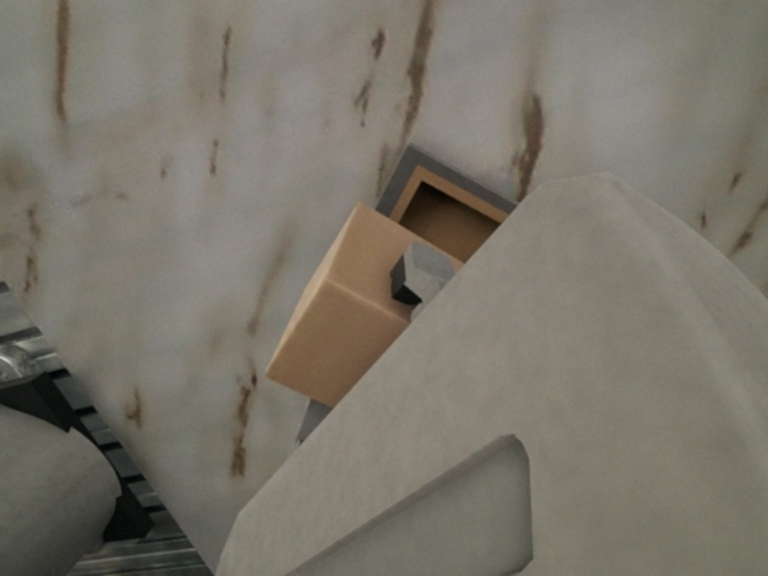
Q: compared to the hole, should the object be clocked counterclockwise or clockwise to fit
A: counterclockwise

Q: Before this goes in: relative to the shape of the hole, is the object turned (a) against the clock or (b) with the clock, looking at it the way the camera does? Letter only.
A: b

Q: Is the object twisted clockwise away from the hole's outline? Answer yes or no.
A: Yes

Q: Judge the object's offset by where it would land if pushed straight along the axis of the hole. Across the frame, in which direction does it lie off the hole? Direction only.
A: left

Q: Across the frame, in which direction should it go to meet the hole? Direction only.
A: right

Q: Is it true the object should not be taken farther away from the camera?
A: Yes

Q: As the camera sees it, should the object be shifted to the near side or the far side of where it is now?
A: the near side

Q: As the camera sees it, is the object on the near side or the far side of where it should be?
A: the far side

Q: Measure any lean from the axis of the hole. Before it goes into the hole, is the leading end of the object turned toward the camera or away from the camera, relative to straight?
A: toward

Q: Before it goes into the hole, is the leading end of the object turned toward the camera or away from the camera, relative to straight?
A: toward

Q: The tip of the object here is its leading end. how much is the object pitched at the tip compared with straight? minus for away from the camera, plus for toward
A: +15°
